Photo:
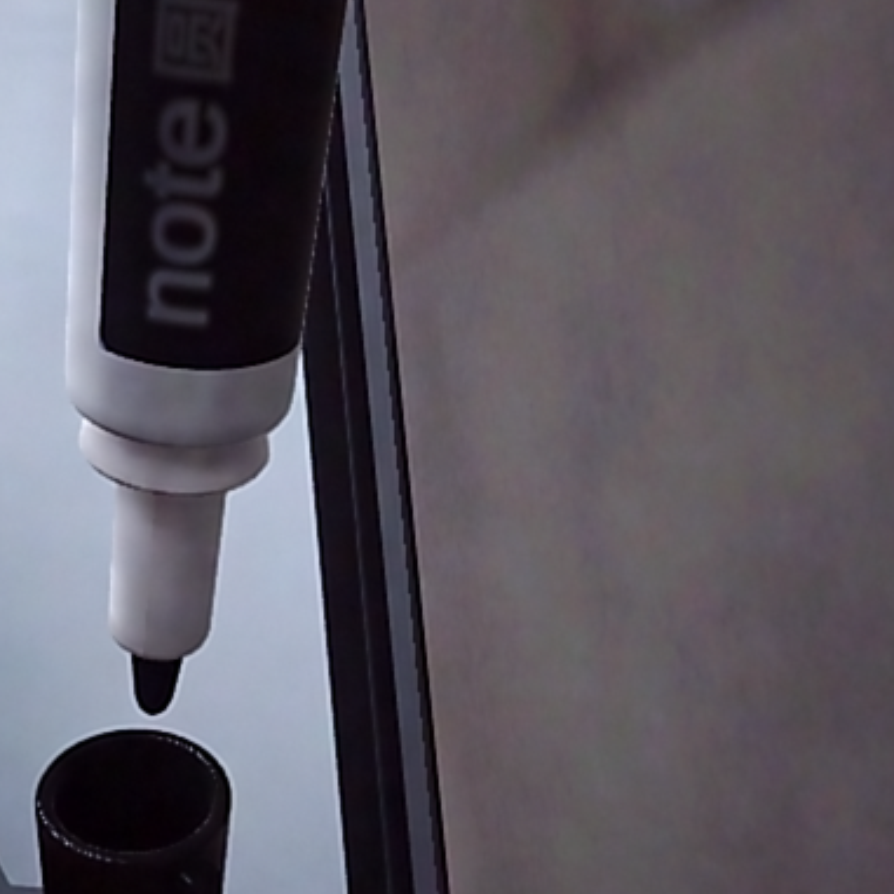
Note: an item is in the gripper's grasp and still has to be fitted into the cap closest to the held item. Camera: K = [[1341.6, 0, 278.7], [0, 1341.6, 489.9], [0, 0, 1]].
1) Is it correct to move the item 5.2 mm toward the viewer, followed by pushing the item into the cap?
Not yet. Swing the item's rear end 3 degrees to the left, pivoting on its leading end. Then make that move, and guide it straight in.
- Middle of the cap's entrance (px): (134, 790)
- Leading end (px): (152, 711)
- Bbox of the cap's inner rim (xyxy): [52, 737, 214, 849]
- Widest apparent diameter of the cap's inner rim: 161 px
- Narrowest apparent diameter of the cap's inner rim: 111 px
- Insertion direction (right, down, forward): [-0.06, 0.86, 0.50]
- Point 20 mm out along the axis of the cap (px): (136, 560)
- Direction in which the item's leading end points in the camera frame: [-0.11, 0.86, 0.50]
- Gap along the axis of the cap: 3.0 mm
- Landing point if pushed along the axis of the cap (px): (151, 742)
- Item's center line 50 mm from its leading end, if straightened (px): (164, 21)
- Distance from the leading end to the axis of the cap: 5.4 mm
